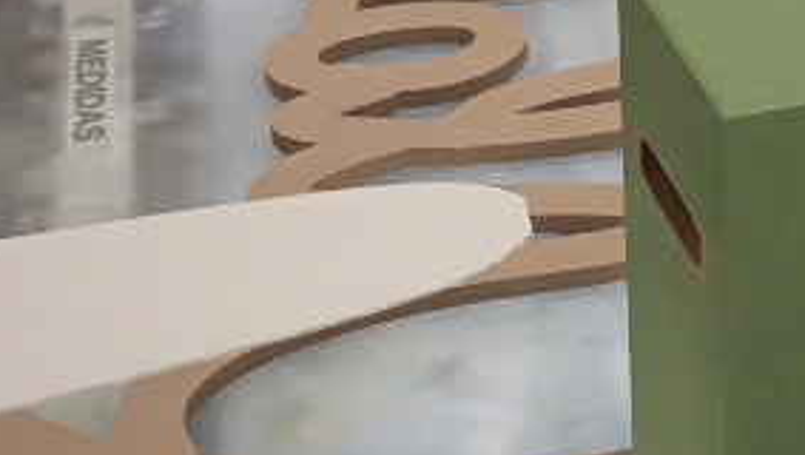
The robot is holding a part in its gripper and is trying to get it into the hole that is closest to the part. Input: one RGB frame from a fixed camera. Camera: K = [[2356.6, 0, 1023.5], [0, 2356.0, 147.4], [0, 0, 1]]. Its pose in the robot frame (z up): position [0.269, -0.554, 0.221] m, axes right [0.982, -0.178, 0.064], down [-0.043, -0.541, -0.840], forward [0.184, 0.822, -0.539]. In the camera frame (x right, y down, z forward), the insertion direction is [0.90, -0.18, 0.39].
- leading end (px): (528, 215)
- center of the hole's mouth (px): (670, 201)
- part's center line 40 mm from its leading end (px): (39, 317)
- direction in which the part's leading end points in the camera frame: [0.95, -0.20, 0.25]
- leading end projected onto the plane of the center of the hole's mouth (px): (697, 182)

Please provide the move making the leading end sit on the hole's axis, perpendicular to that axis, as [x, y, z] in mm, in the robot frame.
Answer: [-2.1, 7.7, -7.2]

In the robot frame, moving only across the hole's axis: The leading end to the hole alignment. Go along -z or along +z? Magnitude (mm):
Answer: -z, 7.2 mm

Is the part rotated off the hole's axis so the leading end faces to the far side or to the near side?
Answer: near side

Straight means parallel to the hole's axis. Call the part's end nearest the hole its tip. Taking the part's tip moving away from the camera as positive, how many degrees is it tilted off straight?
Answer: -9°

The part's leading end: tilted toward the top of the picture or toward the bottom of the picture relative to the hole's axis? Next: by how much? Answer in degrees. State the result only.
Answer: up, 1°

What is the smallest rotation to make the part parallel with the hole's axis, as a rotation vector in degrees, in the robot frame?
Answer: [-1, 5, 7]

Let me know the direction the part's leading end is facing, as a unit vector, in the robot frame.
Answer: [0.99, 0.14, 0.10]

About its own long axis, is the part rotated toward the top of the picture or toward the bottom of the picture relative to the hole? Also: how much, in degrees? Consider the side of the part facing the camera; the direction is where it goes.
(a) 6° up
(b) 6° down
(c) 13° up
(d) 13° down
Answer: d

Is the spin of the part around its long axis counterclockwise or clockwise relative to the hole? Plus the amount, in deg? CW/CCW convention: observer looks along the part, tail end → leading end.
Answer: clockwise, 13°

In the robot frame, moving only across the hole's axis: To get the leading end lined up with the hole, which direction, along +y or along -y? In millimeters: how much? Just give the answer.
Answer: +y, 7.7 mm

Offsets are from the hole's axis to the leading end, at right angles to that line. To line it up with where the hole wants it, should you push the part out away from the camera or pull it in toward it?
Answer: Push out

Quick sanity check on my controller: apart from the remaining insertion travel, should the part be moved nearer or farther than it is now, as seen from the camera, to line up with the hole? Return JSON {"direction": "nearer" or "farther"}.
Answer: {"direction": "farther"}
